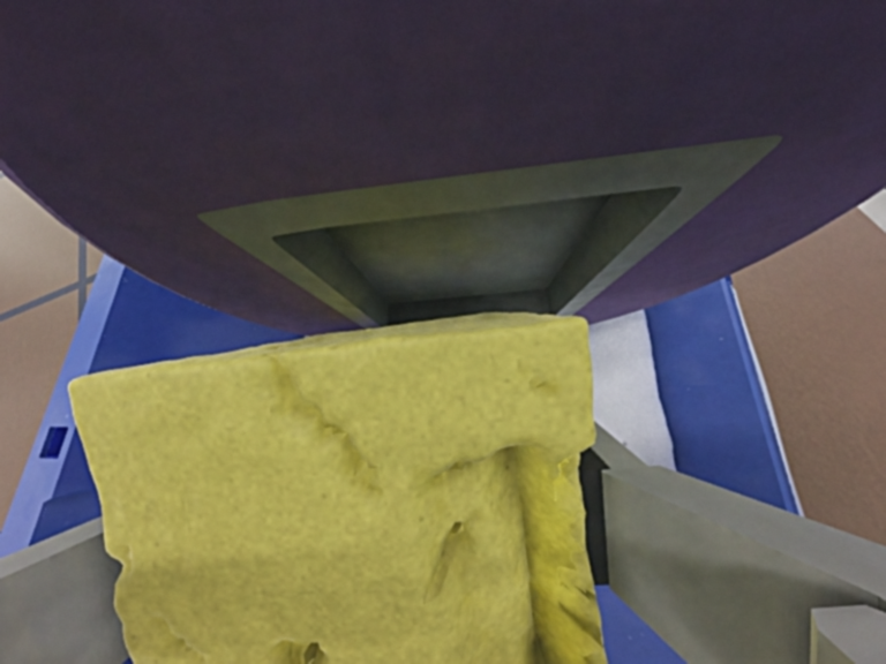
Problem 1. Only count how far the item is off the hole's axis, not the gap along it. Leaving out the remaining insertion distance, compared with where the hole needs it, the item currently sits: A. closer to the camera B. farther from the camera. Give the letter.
A
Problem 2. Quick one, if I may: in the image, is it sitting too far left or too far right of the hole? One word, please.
left
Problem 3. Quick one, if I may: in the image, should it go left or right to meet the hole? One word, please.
right
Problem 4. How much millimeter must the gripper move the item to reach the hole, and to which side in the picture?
20.8 mm to the right
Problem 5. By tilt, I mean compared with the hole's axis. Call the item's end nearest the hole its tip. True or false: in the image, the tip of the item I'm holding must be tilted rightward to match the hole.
True
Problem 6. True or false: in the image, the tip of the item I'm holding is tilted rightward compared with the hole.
False
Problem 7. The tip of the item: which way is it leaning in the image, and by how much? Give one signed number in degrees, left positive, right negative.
5°
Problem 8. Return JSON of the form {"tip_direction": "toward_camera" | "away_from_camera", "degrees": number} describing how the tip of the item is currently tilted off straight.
{"tip_direction": "toward_camera", "degrees": 19}
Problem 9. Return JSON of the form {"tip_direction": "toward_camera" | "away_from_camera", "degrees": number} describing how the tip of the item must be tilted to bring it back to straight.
{"tip_direction": "away_from_camera", "degrees": 19}
